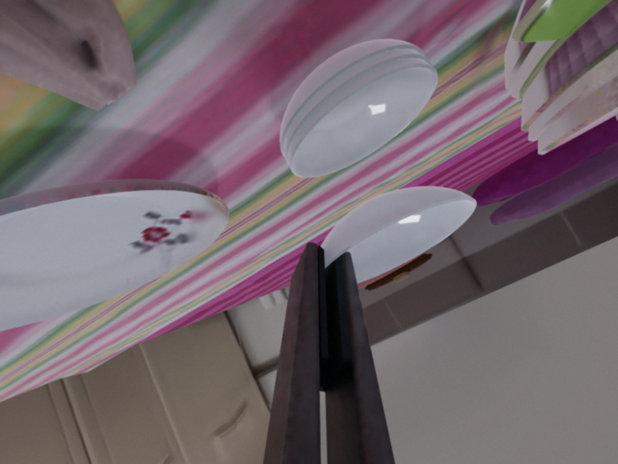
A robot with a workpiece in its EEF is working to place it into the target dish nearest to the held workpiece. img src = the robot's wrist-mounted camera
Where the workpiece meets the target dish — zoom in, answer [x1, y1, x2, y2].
[200, 0, 520, 320]
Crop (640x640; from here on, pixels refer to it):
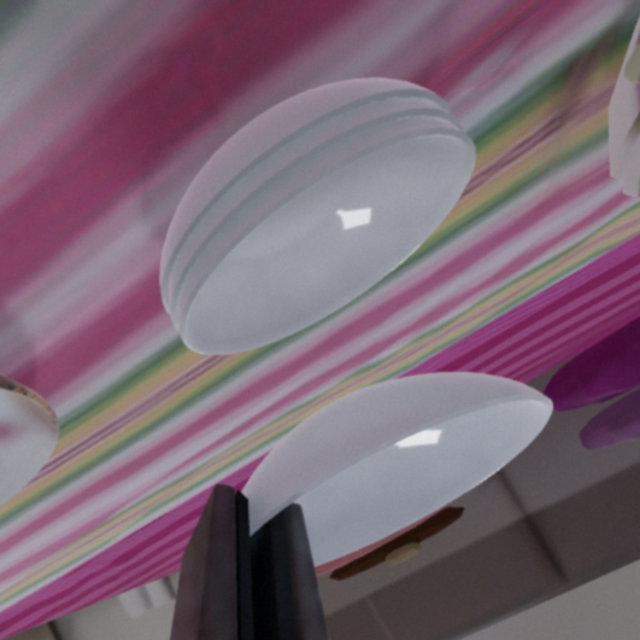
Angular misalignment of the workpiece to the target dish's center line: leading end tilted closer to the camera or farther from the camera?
Farther
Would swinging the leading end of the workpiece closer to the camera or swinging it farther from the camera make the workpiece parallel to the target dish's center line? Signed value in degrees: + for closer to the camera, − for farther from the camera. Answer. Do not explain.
13
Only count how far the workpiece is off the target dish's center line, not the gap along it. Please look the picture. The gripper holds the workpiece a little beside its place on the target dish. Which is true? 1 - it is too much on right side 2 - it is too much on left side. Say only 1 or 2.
2
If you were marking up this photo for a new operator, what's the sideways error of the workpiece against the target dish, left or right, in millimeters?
Left, 16.0 mm
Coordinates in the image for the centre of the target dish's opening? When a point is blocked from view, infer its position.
(324, 263)
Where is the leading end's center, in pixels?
(344, 432)
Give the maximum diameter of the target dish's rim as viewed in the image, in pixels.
332 px
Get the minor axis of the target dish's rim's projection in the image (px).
115 px
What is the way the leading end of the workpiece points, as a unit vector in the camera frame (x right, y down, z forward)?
[-0.39, -0.84, 0.38]
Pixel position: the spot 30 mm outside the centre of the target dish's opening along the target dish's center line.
(387, 368)
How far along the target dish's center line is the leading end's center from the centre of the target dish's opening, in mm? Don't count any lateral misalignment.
38.2 mm
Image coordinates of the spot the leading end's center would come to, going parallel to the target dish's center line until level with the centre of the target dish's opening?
(266, 298)
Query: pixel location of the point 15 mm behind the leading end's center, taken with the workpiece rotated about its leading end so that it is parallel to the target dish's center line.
(376, 488)
